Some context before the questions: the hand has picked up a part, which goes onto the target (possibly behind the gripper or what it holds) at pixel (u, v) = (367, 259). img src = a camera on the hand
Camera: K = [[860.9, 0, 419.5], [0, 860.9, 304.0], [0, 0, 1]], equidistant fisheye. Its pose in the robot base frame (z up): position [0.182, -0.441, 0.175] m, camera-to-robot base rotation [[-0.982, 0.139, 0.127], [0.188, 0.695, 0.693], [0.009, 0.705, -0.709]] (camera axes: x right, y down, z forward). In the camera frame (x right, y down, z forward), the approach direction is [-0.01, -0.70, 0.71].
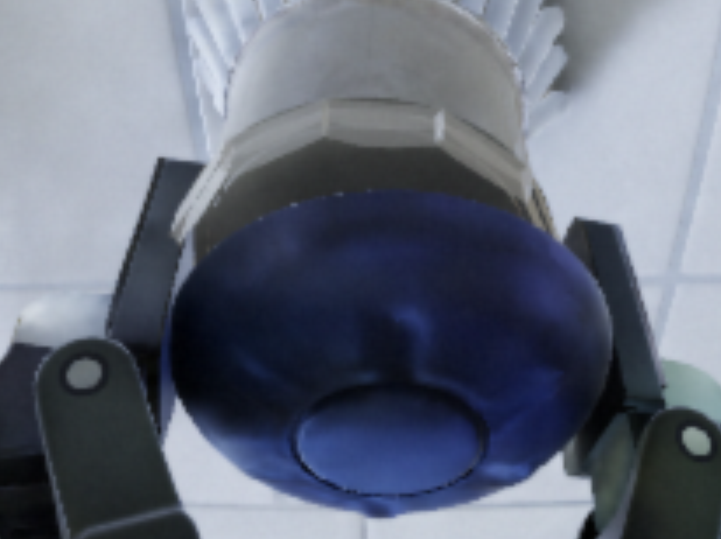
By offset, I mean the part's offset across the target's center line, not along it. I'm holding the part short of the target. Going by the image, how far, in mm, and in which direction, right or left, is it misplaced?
4 mm, right

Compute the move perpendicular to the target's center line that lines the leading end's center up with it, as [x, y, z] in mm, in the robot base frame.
[1.6, -8.0, 0.0]

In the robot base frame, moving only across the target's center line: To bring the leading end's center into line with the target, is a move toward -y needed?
yes

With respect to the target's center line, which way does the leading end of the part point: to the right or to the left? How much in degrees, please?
left, 1°

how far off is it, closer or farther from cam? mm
farther, 7 mm

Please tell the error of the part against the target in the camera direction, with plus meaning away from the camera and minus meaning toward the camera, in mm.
+7 mm

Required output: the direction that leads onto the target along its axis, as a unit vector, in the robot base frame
[0.00, 0.00, -1.00]
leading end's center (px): [389, 360]
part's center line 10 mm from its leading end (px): [389, 420]
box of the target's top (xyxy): [182, 98, 556, 380]
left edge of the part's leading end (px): [170, 354]
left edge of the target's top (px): [180, 253]
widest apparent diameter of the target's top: 375 px
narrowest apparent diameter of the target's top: 279 px

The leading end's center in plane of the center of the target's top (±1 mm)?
no
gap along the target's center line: 12 mm
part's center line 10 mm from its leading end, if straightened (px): [388, 420]
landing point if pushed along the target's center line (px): [390, 298]
